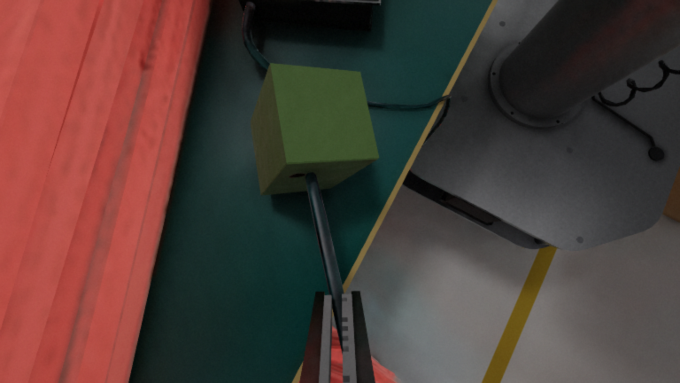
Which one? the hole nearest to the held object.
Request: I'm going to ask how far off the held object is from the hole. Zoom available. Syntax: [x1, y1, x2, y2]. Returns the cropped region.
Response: [250, 150, 350, 250]
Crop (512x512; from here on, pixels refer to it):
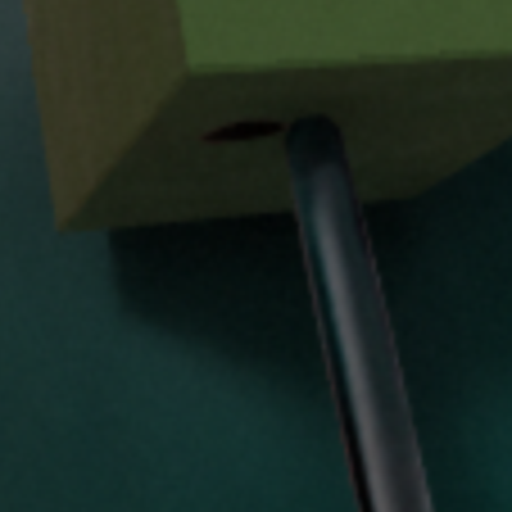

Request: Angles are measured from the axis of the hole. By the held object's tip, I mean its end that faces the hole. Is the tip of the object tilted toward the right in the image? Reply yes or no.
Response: no

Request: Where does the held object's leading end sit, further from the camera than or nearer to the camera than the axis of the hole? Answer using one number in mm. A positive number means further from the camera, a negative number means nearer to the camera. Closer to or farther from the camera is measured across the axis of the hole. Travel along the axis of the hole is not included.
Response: -2

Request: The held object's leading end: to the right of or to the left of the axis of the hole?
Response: right

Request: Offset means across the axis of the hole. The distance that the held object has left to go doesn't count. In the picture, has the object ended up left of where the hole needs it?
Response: No
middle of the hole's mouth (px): (243, 132)
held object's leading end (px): (309, 121)
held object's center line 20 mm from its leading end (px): (356, 330)
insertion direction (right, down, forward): [-0.19, -0.97, 0.16]
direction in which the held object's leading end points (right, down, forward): [-0.23, -0.95, 0.23]

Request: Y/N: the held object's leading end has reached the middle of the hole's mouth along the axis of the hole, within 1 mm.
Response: yes
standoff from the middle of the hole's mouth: 1 mm
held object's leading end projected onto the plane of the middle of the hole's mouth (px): (308, 115)
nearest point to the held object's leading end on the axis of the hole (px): (244, 138)
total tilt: 5 deg
